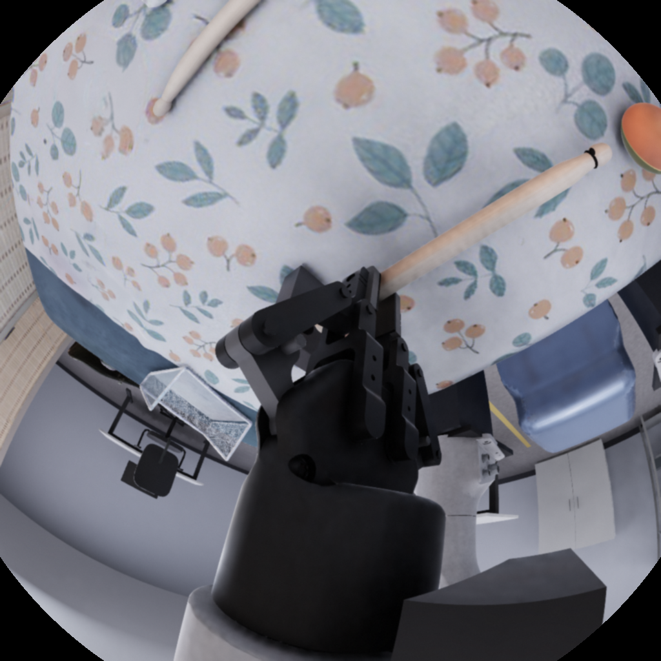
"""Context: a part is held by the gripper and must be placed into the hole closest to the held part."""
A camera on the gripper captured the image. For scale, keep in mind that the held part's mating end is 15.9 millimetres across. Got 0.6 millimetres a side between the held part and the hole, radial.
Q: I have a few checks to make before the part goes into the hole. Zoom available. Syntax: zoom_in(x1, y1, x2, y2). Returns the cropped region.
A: zoom_in(250, 290, 350, 390)
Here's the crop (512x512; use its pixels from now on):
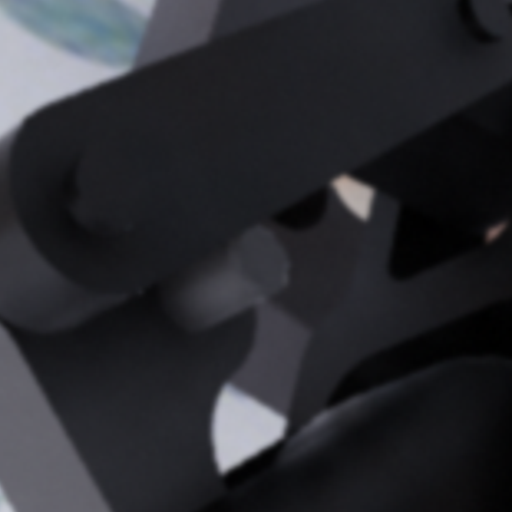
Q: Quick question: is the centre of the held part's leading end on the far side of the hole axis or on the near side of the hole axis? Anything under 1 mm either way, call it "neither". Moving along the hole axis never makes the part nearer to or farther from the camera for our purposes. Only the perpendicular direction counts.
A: near side
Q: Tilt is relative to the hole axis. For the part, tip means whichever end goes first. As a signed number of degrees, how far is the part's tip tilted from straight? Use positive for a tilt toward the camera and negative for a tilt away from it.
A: +6.4°
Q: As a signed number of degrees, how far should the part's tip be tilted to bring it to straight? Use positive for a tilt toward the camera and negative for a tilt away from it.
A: -6.4°
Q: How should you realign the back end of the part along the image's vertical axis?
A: Tilt it down
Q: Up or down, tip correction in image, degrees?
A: Up 4.1°
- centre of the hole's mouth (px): [285, 175]
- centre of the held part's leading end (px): [351, 185]
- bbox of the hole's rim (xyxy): [240, 120, 327, 230]
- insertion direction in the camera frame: [-0.73, 0.36, 0.59]
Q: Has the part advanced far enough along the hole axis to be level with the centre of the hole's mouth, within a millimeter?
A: no
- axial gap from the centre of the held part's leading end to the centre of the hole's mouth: 13.2 mm
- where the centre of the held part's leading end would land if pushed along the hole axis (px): [287, 219]
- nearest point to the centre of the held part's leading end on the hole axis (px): [348, 140]
